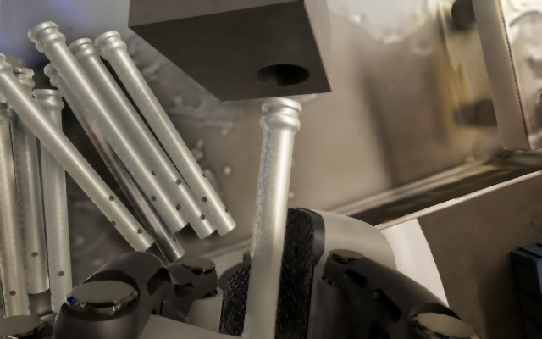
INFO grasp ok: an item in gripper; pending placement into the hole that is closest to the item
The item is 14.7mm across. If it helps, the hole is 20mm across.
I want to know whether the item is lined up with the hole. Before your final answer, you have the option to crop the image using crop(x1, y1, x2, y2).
crop(160, 0, 420, 260)
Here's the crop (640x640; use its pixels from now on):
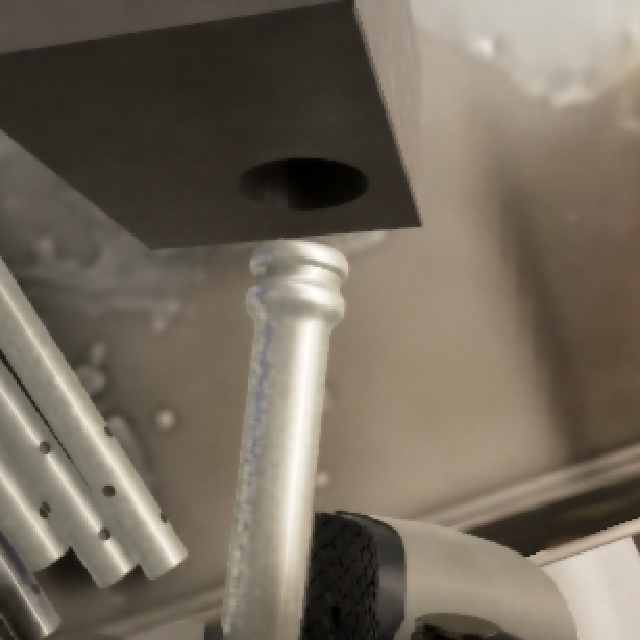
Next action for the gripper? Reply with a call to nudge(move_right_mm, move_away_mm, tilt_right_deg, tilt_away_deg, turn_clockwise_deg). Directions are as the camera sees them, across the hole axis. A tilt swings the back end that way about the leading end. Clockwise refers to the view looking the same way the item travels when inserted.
nudge(0.4, 0.6, 6, 1, 0)
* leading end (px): (300, 255)
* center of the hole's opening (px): (303, 185)
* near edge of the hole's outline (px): (303, 157)
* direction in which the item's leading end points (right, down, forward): [0.11, -0.98, 0.15]
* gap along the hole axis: 1.13 cm
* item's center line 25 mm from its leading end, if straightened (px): (300, 420)
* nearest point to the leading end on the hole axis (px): (302, 256)
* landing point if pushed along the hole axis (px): (300, 184)
